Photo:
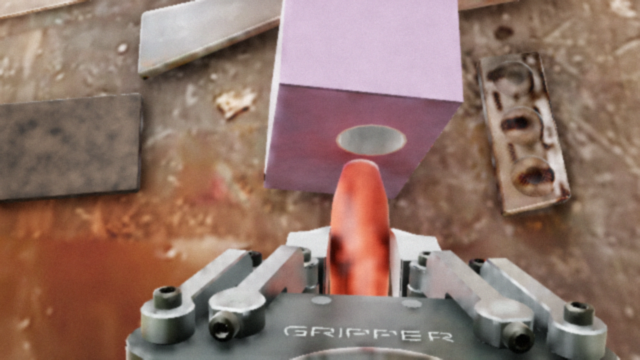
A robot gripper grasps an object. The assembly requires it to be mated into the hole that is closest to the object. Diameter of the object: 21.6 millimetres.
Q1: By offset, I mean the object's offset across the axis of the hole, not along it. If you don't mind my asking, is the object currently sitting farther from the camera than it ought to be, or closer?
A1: farther
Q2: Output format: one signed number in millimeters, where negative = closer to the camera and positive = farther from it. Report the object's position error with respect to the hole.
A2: 12.7
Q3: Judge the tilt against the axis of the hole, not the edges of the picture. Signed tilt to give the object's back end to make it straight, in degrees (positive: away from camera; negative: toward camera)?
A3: +9°
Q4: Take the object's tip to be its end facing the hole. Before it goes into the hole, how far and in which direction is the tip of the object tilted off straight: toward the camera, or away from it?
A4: 9° away from the camera
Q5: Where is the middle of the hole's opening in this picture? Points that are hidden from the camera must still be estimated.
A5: (371, 141)
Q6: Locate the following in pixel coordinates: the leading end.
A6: (360, 169)
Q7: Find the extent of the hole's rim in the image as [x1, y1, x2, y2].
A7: [338, 125, 404, 154]
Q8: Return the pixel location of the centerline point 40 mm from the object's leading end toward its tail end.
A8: (359, 263)
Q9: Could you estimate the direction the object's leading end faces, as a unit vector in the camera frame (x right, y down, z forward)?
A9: [0.05, -0.85, 0.52]
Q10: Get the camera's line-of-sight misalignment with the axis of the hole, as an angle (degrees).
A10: 64 deg
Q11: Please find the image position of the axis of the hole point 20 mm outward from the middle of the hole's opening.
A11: (370, 190)
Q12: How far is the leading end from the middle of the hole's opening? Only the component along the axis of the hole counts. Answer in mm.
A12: 6.0 mm
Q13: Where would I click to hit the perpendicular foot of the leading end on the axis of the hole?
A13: (371, 155)
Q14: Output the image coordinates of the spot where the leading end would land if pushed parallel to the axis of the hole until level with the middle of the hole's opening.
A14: (360, 155)
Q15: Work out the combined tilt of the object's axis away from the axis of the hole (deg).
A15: 9 deg
